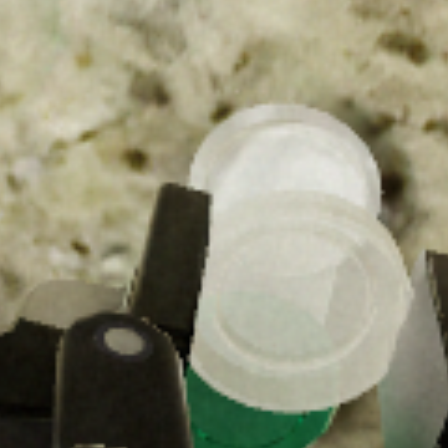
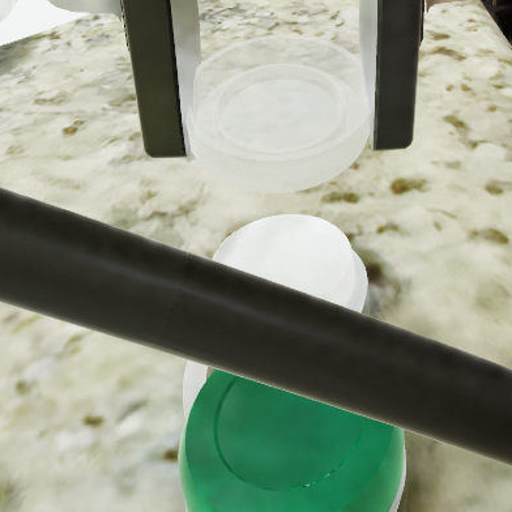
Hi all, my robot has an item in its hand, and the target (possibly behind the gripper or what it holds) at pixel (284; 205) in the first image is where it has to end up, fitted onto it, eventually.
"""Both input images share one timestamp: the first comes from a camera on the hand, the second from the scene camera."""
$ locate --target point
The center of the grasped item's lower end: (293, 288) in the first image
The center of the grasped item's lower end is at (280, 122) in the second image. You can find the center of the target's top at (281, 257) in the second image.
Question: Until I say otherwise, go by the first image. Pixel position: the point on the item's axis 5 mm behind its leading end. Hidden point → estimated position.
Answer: (293, 307)
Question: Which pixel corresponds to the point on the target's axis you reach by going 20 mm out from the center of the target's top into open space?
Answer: (282, 244)
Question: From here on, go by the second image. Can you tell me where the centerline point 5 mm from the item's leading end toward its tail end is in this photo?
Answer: (280, 100)
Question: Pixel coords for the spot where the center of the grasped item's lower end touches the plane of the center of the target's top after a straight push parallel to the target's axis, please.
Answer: (294, 264)
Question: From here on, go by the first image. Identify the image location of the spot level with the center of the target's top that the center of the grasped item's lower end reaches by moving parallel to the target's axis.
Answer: (294, 221)
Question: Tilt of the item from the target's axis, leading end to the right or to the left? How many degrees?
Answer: left, 1.4°
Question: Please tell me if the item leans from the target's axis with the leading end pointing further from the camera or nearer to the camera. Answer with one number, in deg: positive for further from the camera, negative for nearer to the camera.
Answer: -10.4
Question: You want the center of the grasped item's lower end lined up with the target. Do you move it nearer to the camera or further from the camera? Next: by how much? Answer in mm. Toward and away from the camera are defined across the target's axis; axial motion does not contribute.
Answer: nearer, 2.7 mm
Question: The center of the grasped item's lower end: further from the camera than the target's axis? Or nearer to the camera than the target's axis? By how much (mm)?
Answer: further, 2.7 mm
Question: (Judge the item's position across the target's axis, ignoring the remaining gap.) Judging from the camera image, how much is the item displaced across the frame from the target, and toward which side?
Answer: 1.8 mm toward the right
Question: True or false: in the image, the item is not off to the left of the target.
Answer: True
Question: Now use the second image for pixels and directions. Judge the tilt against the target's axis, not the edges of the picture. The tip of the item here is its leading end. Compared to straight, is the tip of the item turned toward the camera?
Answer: No
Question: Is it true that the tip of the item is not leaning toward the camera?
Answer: Yes
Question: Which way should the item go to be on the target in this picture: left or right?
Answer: left
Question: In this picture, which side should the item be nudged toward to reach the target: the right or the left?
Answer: It should be nudged toward the left.
